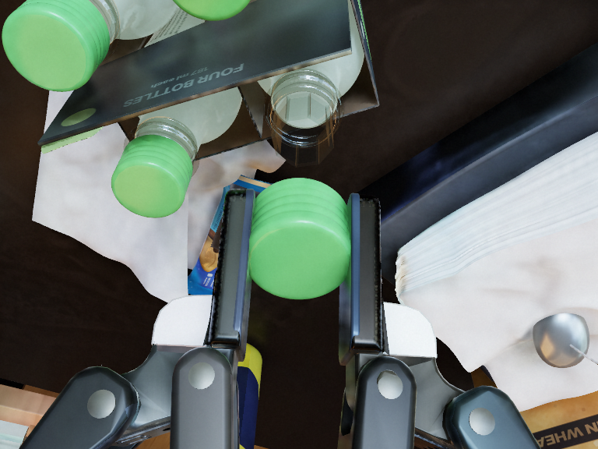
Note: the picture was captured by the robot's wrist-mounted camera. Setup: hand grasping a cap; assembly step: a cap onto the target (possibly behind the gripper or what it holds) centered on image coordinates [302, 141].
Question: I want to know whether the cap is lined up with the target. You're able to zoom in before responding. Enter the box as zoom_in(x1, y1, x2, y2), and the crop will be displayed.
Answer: zoom_in(150, 10, 450, 310)
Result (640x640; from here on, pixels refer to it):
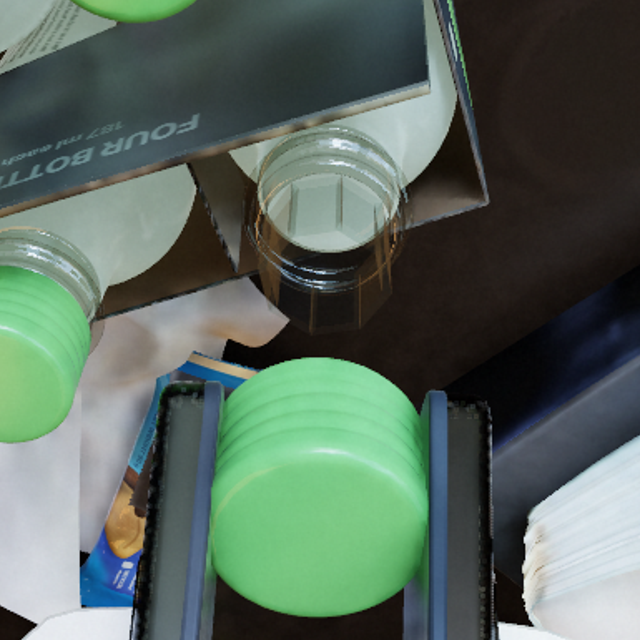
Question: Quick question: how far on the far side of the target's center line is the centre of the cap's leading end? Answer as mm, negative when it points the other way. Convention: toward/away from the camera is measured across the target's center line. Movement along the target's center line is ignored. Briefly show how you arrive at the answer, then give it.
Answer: Leading end at (318, 442), target at (325, 281)
Gap along the axis ≈ 42.2 mm
Pushed straight on, it lands at (326, 255)
Its miss has a component of 26.2 px closer to the camera
Scale that way ≈ 5.76 px/mm
Offset = 26.2 / 5.76 = 4.5 mm
So: -4.5
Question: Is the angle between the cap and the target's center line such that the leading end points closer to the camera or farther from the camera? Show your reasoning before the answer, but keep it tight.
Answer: Leading end at (318, 442)
10 mm back along its center line: (316, 496)
If it were straight, that would be at (315, 500)
The difference has a component of 3.9 px closer to the camera
At about 6.39 px/mm, that's 3.9 / 6.39 = 0.6 mm
Its back end leans asin(0.6 / 10) = 3° that way, so its leading end points farther from the camera
So: farther
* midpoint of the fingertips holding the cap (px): (320, 423)
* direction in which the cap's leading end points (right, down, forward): [0.01, -0.62, 0.78]
